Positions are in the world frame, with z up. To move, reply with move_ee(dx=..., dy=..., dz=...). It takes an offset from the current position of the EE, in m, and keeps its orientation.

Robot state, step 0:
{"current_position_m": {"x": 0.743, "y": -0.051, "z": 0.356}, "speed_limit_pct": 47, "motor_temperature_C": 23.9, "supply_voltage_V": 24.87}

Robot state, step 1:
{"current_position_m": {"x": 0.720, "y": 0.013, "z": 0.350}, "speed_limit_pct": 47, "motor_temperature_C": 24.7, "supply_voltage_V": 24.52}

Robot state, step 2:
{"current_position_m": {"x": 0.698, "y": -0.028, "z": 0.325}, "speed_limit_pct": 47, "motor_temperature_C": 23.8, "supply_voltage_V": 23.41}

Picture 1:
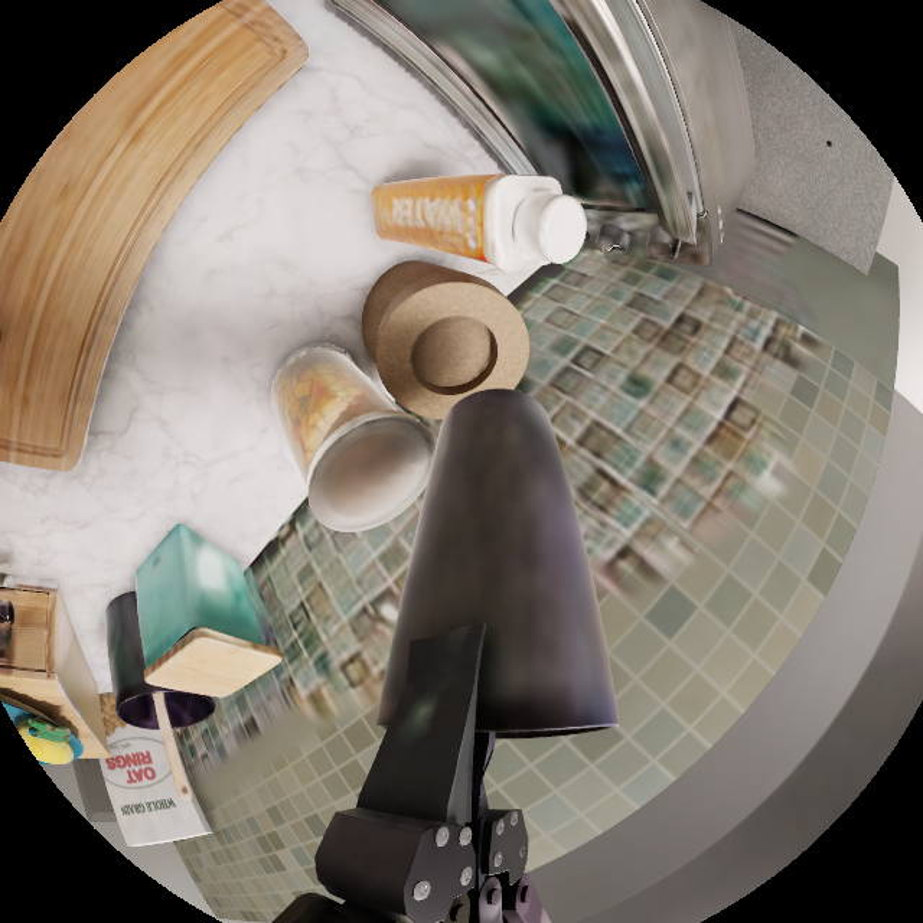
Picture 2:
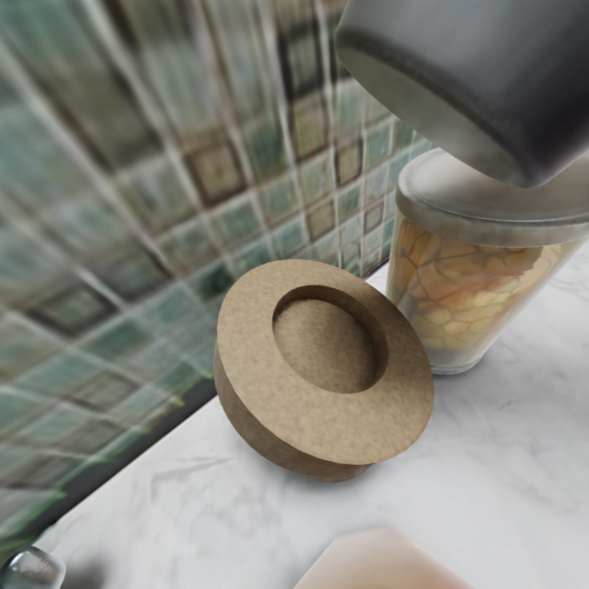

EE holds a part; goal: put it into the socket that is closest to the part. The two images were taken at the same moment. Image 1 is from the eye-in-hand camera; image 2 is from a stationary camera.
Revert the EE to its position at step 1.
move_ee(dx=0.022, dy=0.041, dz=0.025)
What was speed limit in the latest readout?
47%
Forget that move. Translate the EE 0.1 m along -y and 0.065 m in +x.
move_ee(dx=0.065, dy=-0.100, dz=0.000)
